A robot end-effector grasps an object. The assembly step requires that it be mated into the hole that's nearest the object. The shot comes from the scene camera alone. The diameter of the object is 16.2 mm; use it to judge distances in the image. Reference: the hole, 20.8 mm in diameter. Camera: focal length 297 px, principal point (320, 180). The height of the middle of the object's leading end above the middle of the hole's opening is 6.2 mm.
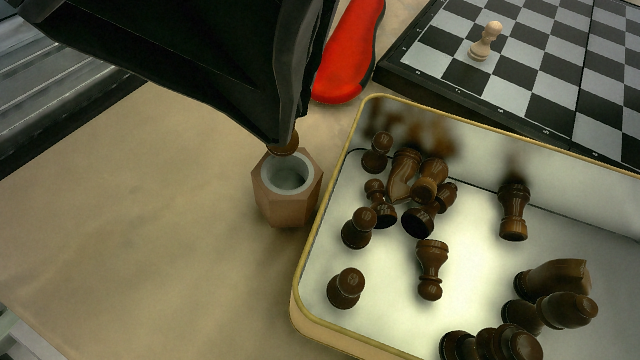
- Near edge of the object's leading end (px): (282, 158)
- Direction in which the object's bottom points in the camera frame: [-0.11, 0.33, 0.94]
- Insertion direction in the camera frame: [-0.11, 0.52, 0.85]
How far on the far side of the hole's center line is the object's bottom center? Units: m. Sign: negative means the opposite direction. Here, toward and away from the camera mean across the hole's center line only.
0.012
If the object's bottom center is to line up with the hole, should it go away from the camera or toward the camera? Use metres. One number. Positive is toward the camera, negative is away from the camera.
0.012
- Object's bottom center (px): (282, 144)
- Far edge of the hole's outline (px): (287, 154)
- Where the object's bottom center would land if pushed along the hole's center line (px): (282, 151)
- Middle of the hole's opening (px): (287, 171)
